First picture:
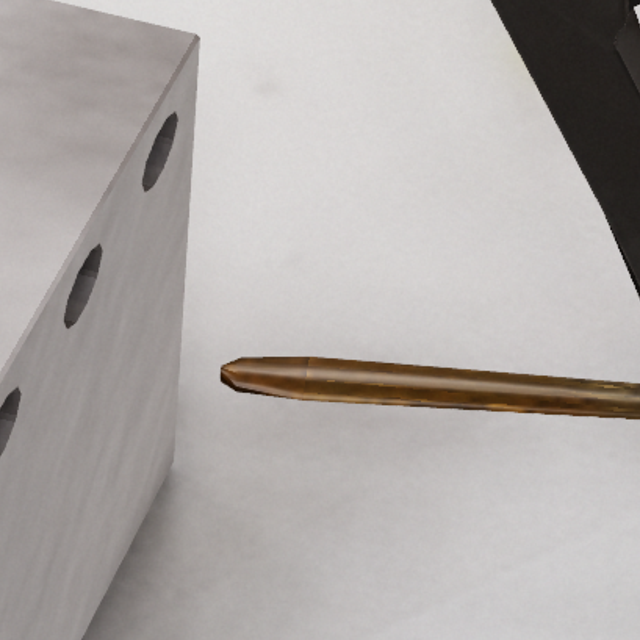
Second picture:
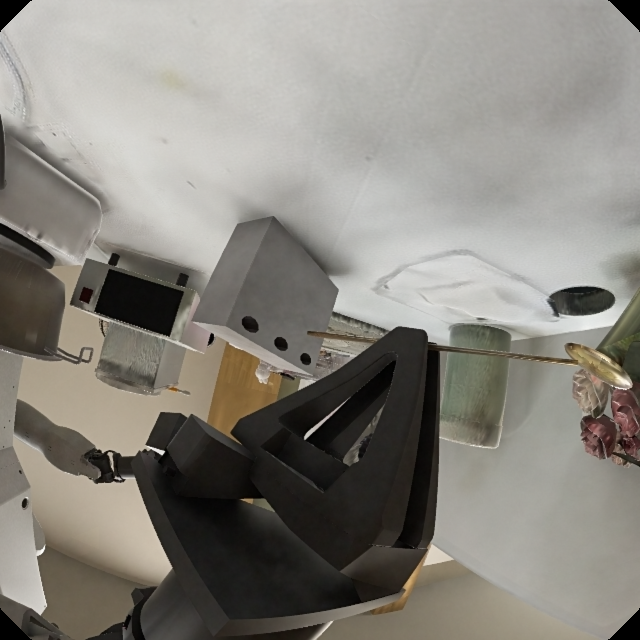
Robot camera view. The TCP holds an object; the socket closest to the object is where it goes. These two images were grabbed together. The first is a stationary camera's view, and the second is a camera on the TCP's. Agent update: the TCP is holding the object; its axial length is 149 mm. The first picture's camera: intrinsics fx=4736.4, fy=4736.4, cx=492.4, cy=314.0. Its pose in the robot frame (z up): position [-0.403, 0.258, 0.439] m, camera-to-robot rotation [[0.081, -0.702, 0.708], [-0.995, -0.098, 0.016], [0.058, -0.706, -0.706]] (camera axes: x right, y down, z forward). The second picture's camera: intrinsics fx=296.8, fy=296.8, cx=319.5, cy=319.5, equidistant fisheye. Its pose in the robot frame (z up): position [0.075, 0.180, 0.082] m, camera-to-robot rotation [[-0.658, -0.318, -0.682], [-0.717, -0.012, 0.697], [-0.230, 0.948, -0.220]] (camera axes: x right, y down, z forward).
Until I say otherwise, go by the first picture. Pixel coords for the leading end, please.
[220, 373]
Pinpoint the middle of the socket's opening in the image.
[83, 287]
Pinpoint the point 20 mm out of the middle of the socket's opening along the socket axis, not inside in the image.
[253, 328]
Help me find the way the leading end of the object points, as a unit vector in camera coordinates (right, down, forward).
[-1.00, -0.06, 0.04]
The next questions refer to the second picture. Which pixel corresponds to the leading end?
[308, 333]
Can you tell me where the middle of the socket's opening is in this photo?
[281, 343]
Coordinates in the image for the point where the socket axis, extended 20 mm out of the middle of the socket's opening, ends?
[309, 348]
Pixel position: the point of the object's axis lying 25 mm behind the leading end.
[343, 337]
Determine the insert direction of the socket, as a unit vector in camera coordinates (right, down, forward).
[-0.83, -0.07, 0.55]
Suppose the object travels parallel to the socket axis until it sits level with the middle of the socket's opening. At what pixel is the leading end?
[285, 330]
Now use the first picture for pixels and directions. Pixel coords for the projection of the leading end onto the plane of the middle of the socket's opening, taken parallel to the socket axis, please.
[82, 339]
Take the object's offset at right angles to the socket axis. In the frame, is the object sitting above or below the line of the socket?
Below
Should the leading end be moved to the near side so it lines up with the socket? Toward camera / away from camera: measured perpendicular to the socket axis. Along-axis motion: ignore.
Yes
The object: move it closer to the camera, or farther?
Closer
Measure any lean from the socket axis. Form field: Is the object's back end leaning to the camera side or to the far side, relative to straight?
The back end leans 6° to the far side.
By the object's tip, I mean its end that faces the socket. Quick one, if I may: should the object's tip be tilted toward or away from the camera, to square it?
Away
